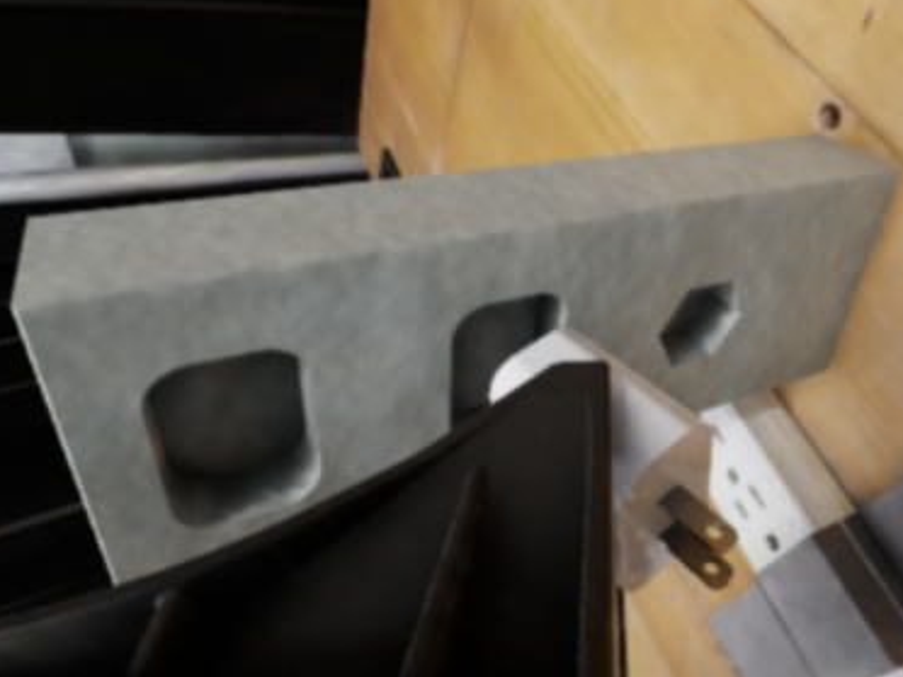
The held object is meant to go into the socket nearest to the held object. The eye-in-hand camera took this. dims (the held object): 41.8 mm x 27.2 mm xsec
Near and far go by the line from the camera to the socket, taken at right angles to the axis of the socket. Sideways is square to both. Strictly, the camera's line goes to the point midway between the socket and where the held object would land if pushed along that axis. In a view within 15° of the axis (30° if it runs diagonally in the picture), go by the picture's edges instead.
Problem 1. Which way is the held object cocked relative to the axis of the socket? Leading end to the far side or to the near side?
Near side
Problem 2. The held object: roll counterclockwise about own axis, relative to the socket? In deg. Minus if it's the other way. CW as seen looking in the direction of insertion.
+13
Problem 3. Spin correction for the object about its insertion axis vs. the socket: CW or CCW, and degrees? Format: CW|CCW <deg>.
CW 13
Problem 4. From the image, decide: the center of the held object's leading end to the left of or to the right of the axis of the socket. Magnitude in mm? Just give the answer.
2.1 mm right
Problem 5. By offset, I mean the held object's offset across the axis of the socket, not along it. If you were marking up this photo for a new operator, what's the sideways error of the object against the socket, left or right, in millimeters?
Right, 2.1 mm
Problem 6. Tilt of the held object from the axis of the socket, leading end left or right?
Left
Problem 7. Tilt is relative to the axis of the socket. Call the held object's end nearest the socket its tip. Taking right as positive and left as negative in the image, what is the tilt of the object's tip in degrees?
-10°
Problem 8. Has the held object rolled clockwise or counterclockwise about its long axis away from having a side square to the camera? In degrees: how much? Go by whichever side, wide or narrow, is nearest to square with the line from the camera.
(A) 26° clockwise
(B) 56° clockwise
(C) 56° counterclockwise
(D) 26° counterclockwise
A
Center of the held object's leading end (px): (541, 405)
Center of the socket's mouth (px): (508, 374)
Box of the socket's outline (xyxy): [449, 293, 567, 448]
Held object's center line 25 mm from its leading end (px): (612, 465)
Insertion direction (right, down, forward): [-0.48, -0.49, 0.73]
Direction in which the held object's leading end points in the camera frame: [-0.64, -0.43, 0.64]
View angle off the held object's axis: 55°
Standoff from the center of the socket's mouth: 16.1 mm
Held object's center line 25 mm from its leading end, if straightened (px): (594, 475)
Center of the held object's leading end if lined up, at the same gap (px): (536, 412)
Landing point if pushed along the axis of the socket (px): (513, 367)
